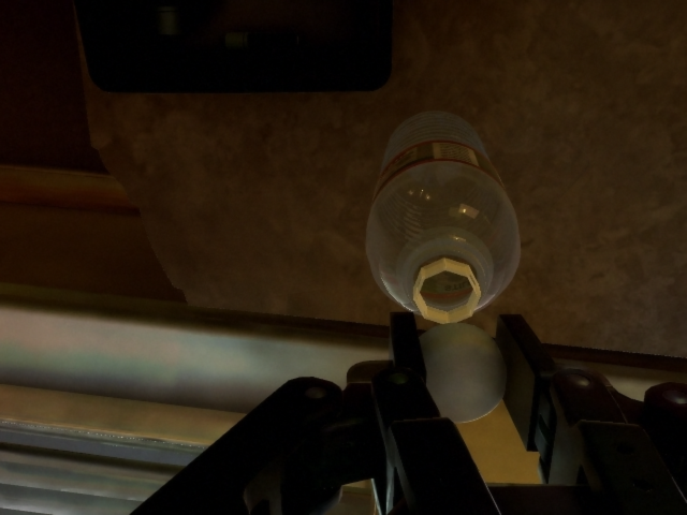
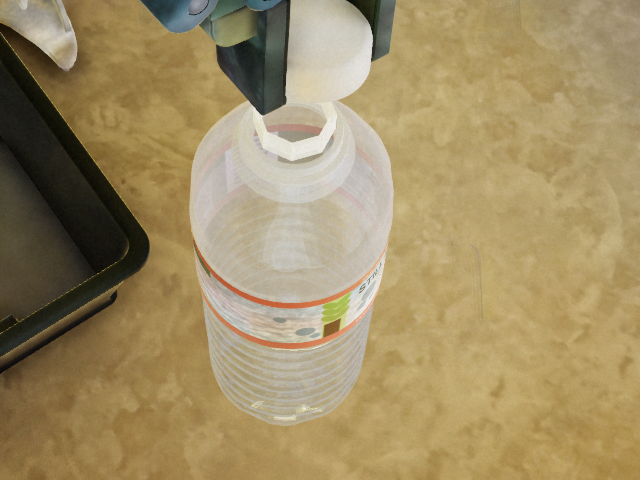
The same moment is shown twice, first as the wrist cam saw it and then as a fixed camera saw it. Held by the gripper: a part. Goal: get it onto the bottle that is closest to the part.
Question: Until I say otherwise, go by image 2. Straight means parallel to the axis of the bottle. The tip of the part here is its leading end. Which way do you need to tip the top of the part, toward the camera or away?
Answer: toward
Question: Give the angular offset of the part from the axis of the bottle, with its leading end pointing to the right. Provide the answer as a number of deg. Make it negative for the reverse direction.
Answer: 0
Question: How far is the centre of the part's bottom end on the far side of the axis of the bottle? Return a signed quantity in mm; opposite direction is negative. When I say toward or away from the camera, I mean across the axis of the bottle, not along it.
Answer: -4.4
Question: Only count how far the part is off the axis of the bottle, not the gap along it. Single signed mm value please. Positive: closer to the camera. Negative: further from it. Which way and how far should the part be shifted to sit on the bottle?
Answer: -4.4
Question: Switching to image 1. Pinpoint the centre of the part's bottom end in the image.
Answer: (453,364)
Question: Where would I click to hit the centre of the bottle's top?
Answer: (446,296)
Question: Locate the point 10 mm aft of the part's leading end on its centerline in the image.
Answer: (458,382)
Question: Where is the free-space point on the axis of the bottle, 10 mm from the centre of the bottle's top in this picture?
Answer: (448,311)
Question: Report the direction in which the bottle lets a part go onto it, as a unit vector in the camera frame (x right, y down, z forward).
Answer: [0.12, -0.41, 0.90]
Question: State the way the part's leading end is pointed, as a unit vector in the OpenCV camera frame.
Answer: [0.03, -0.32, 0.95]
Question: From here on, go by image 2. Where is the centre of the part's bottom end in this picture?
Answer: (314,60)
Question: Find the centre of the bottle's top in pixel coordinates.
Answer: (295,111)
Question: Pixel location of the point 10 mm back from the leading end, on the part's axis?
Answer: (316,32)
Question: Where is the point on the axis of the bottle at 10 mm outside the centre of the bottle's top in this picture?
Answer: (295,91)
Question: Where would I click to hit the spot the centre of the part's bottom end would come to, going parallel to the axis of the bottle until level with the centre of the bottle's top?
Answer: (310,125)
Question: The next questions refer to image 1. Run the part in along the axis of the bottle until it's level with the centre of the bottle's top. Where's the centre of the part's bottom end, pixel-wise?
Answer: (448,312)
